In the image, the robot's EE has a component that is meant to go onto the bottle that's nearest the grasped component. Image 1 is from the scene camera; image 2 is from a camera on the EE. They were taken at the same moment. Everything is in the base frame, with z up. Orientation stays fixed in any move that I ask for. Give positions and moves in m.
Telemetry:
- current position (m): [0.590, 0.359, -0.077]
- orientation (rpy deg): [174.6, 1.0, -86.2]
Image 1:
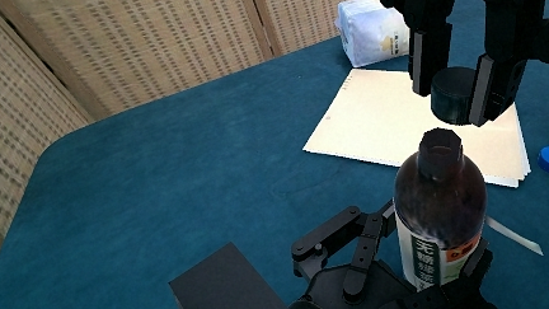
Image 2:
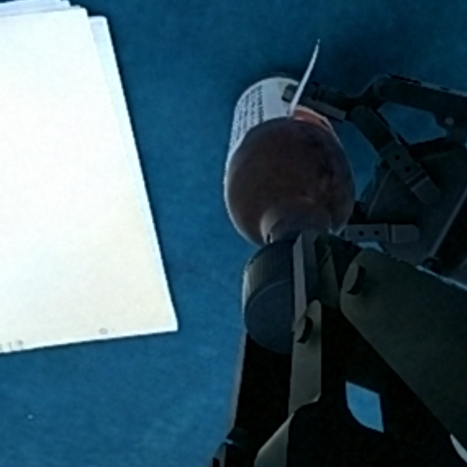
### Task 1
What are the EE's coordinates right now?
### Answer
[0.590, 0.359, -0.077]
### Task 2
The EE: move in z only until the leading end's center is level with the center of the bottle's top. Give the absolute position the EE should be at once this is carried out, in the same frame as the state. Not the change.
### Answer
[0.590, 0.359, -0.100]
